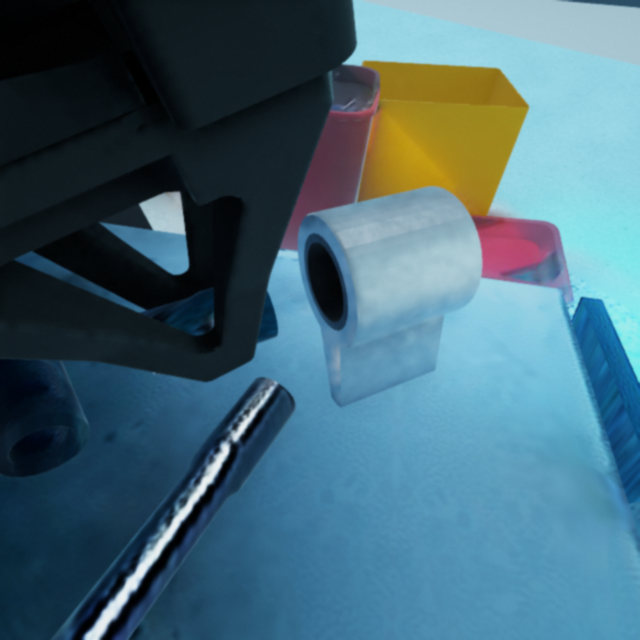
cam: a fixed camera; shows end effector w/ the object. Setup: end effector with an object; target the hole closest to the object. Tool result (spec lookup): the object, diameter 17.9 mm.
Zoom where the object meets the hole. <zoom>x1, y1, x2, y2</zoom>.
<zoom>190, 210, 420, 440</zoom>
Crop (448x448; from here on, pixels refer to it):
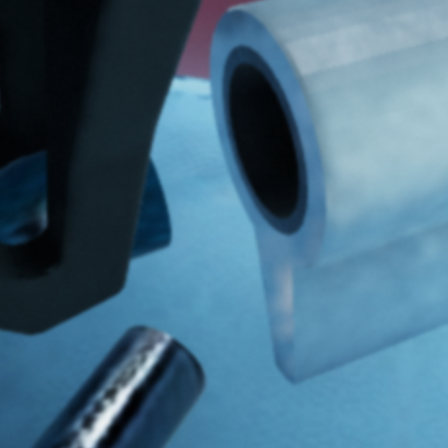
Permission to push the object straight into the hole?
Yes. It's lined up and straight, so push it straight in.
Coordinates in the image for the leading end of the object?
[148, 186]
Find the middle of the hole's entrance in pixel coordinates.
[261, 142]
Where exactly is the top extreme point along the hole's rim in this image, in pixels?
[239, 63]
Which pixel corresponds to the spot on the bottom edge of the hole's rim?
[283, 219]
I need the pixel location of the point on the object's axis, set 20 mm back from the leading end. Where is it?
[7, 232]
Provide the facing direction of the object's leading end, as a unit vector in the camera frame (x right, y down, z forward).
[0.90, -0.31, 0.30]
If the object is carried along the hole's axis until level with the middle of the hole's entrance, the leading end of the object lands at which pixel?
[261, 153]
